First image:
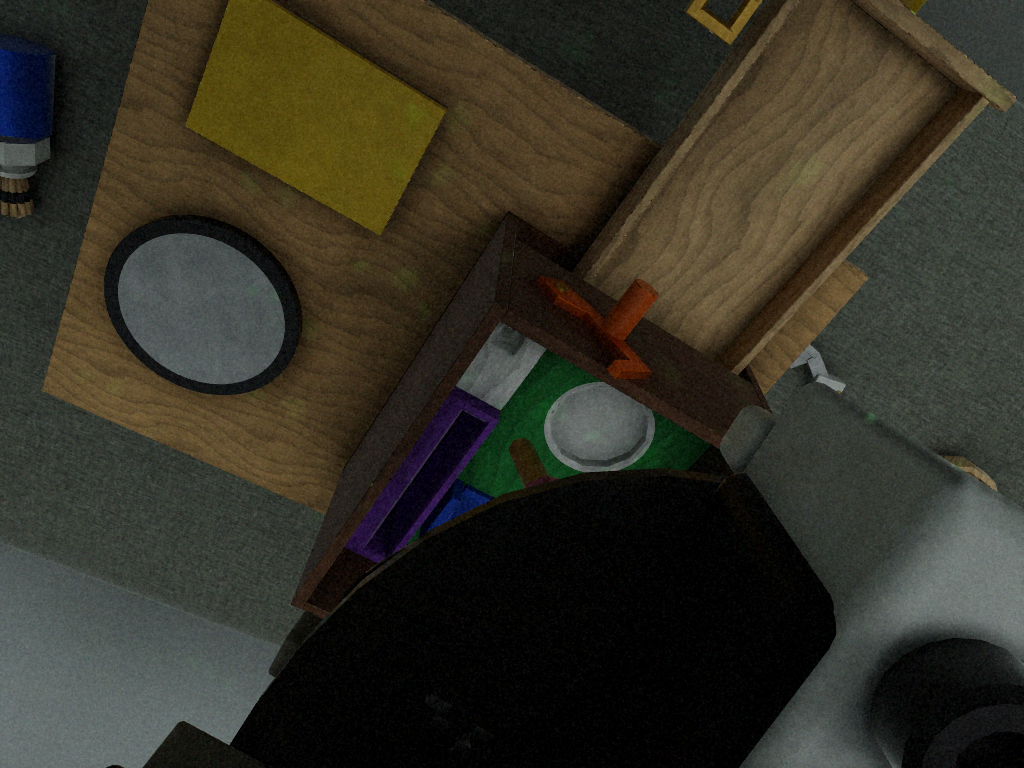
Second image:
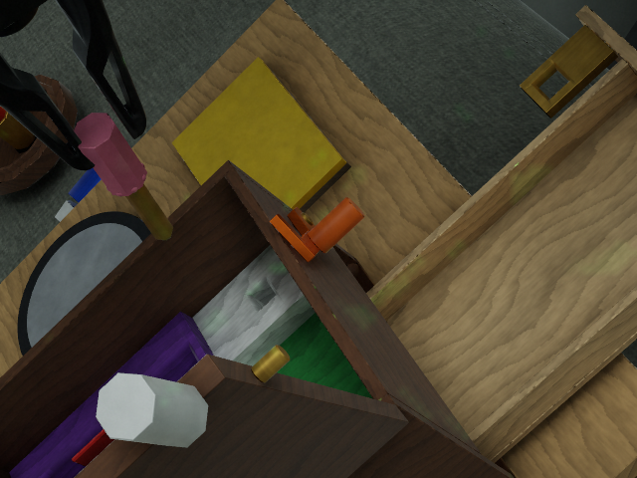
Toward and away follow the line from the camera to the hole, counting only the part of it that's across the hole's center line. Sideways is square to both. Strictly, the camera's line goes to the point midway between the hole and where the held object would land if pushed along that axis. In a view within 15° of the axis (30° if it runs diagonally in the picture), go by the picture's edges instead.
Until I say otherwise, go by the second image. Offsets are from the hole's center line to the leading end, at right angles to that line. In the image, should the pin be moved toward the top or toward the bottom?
Top
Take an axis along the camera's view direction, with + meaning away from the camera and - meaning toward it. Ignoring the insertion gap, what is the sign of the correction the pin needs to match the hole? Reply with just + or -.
+
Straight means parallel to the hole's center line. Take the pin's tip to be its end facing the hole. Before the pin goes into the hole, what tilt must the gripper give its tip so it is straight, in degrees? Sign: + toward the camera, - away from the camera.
+10°
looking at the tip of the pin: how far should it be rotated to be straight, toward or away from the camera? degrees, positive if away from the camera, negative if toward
-10°
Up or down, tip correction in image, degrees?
Up 13°
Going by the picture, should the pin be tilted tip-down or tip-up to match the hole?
tip-up
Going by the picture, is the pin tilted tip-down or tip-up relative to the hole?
tip-down
